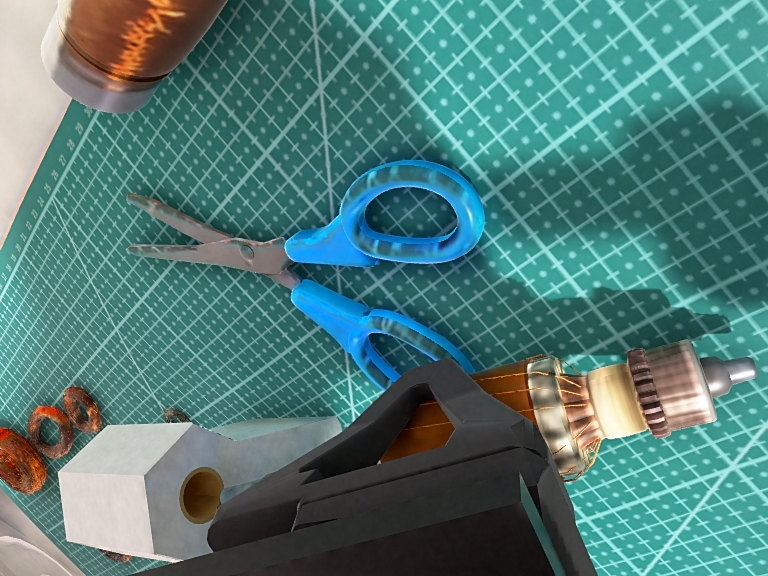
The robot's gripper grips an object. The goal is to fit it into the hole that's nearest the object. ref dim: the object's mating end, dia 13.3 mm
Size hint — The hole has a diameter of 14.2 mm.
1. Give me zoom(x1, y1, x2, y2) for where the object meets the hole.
zoom(160, 440, 270, 550)
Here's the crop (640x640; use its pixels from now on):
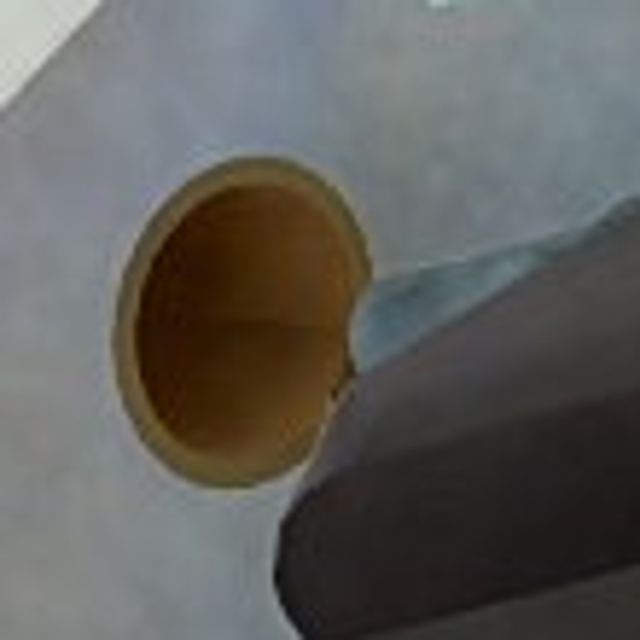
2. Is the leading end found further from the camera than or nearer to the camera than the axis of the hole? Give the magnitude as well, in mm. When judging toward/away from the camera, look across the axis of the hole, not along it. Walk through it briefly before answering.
Leading end at (376, 341), hole at (248, 321)
Gap along the axis ≈ 5.9 mm
Pushed straight in, it lands at (304, 337)
Its miss has a component of 58.3 px further from the camera
Scale that way ≈ 15.13 px/mm
Offset = 58.3 / 15.13 = 3.9 mm
=> 3.9 mm further
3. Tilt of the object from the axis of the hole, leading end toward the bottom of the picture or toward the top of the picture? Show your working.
Leading end at (376, 341)
10 mm back along its center line: (535, 302)
If it were straight, that would be at (502, 350)
The difference has a component of 50.3 px toward the top of the picture
At about 20.3 px/mm, that's 50.3 / 20.3 = 2.5 mm
Its rear end leans asin(2.5 / 10) = 14° that way, so its leading end points toward the bottom of the picture
=> Down
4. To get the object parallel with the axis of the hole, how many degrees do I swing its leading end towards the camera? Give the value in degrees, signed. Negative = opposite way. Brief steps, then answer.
Leading end at (376, 341)
10 mm back along its center line: (535, 302)
If it were straight, that would be at (502, 350)
The difference has a component of 34.6 px further from the camera
At about 14.79 px/mm, that's 34.6 / 14.79 = 2.3 mm
Its rear end leans asin(2.3 / 10) = 13° that way, so its leading end points nearer to the camera
=> -13
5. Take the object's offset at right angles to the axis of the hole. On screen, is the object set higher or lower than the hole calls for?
lower
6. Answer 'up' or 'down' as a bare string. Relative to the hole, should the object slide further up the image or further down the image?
up
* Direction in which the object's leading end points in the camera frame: [-0.89, 0.30, 0.33]
